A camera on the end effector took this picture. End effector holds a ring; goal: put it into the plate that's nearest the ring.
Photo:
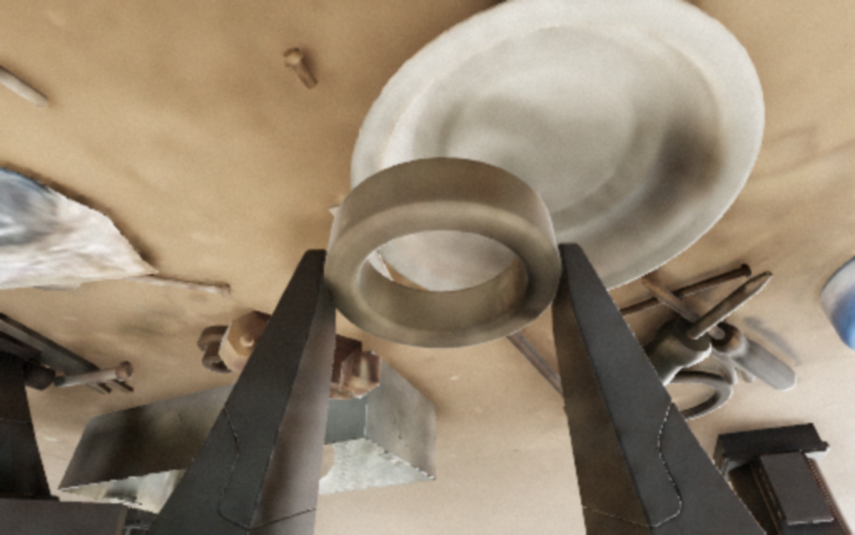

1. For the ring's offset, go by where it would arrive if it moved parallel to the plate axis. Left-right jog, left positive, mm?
-26.6 mm

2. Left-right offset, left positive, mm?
26.6 mm

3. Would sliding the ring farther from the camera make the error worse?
No

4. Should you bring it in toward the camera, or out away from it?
Out away from it

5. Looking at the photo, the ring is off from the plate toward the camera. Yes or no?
Yes
